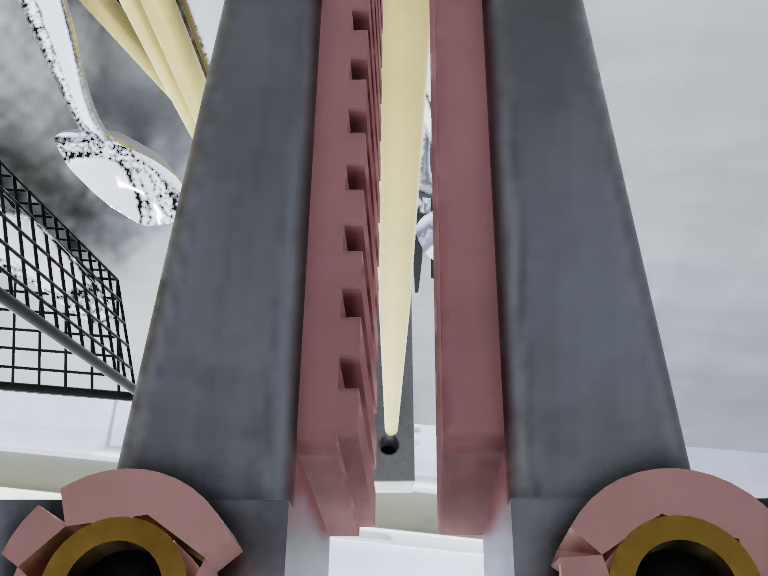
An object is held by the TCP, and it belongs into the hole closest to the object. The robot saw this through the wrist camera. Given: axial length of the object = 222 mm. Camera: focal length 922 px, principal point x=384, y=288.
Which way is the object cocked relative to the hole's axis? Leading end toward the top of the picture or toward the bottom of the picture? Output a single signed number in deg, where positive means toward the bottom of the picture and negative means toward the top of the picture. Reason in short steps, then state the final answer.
Leading end at x=391, y=429
50 mm back along its center line: x=392, y=385
If it were straight, that would be at x=394, y=395
The difference has a component of 9.8 px toward the top of the picture
At about 3.85 px/mm, that's 9.8 / 3.85 = 2.5 mm
Its tail end leans asin(2.5 / 50) = 3° that way, so its leading end points toward the bottom of the picture
=> 3

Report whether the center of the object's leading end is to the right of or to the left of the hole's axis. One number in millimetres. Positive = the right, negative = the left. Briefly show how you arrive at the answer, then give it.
Leading end at x=391, y=429, hole at x=389, y=444
Gap along the axis ≈ 13.1 mm
Pushed straight in, it lands at x=390, y=437
Its miss has a component of 1.6 px to the right
Scale that way ≈ 3.13 px/mm
Offset = 1.6 / 3.13 = 0.5 mm
=> 0.5

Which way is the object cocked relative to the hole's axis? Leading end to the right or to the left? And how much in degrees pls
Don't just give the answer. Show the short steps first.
Leading end at x=391, y=429
50 mm back along its center line: x=392, y=385
If it were straight, that would be at x=394, y=395
The difference has a component of 1.8 px to the left
At about 3.92 px/mm, that's 1.8 / 3.92 = 0.5 mm
Its tail end leans asin(0.5 / 50) = 1° that way, so its leading end points to the right
=> right, 1 degree

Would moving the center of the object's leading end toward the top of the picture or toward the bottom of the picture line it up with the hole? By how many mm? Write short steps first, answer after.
Leading end at x=391, y=429, hole at x=389, y=444
Gap along the axis ≈ 13.1 mm
Pushed straight in, it lands at x=390, y=437
Its miss has a component of 7.5 px toward the top of the picture
Scale that way ≈ 3.13 px/mm
Offset = 7.5 / 3.13 = 2.4 mm
=> down, 2.4 mm
